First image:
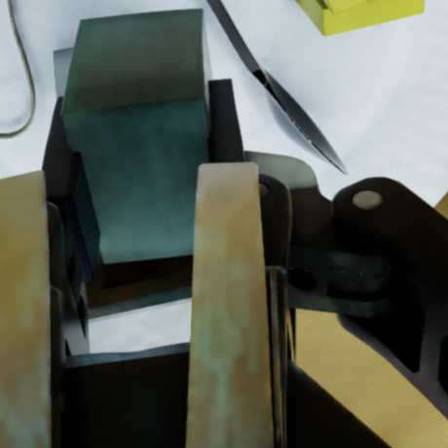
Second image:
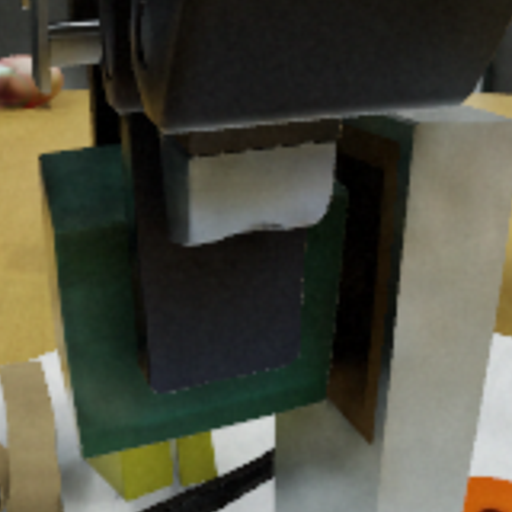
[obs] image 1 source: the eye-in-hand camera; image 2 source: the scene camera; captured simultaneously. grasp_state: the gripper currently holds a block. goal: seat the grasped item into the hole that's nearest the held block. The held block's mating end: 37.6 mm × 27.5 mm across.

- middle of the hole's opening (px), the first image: (153, 217)
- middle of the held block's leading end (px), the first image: (166, 205)
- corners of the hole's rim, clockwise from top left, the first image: (88, 177), (198, 156), (228, 263), (100, 289)
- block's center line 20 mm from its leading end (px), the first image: (152, 135)
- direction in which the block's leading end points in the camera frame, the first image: [0.11, 0.81, 0.58]
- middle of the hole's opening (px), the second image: (331, 266)
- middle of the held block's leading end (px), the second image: (304, 260)
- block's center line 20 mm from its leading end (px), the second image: (184, 280)
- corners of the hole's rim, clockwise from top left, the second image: (301, 130), (385, 171), (364, 413), (291, 335)
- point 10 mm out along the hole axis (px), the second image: (272, 273)
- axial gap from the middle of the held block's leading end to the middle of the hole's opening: 0.0031 m
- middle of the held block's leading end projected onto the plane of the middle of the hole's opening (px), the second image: (321, 258)
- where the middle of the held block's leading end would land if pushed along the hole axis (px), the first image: (168, 214)
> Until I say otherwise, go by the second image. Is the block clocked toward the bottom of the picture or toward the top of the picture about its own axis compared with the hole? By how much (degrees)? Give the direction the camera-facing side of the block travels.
10 degrees down
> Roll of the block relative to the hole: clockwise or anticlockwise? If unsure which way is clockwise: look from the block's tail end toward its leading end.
clockwise
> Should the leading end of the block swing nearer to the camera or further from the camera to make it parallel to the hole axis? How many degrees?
0 degrees
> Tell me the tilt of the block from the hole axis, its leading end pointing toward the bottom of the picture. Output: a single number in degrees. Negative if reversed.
-3
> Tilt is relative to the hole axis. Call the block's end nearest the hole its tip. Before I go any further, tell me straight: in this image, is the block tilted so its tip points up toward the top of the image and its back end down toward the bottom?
Yes
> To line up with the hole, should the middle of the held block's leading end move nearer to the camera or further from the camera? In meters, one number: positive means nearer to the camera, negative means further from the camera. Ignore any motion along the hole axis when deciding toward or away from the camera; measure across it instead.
0.0031
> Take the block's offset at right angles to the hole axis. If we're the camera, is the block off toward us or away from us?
away from us
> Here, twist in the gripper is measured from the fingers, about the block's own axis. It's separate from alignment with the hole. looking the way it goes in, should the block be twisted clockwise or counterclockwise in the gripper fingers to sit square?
counterclockwise
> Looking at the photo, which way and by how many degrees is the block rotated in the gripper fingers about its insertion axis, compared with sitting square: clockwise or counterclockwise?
clockwise, 2°
